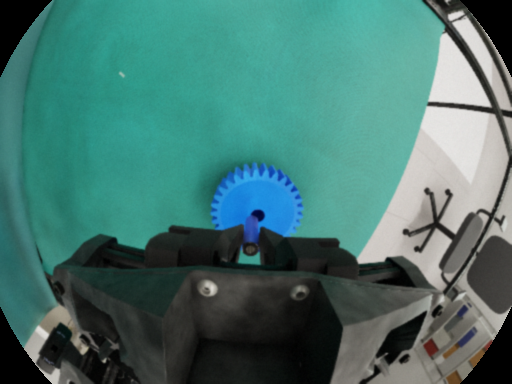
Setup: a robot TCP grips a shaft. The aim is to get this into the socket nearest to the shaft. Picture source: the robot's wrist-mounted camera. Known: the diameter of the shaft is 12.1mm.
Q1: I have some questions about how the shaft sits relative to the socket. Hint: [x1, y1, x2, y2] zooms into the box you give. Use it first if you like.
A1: [200, 150, 300, 250]
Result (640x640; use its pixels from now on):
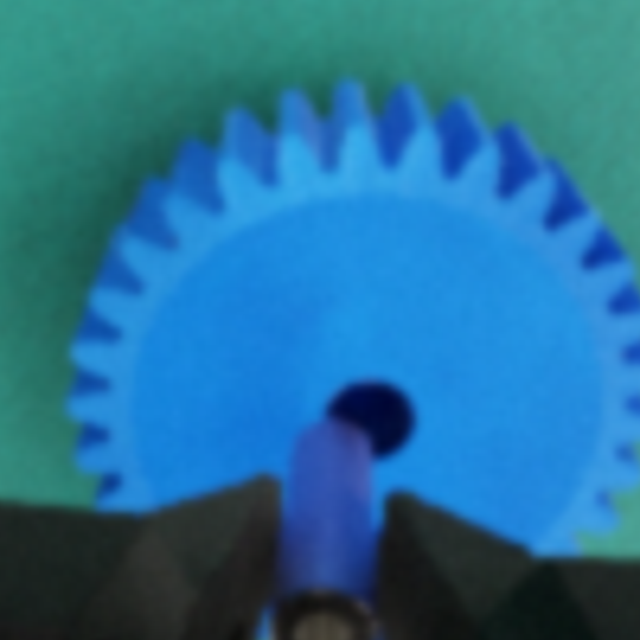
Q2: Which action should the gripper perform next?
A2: Swing the shaft's tail end 2° to the right and 8° away from the viewer, pivoting on its leading end. Shift the shaft 6.2 mm to the right and 2.7 mm away from the viewer. Then guide it straight in.
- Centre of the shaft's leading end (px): x=331, y=455
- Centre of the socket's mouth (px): x=369, y=421
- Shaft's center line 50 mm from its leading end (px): x=323, y=621
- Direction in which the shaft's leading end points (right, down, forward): [0.00, -0.23, 0.97]
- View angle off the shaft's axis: 22°
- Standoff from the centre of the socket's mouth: 14.6 mm
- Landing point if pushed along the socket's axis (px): x=329, y=410
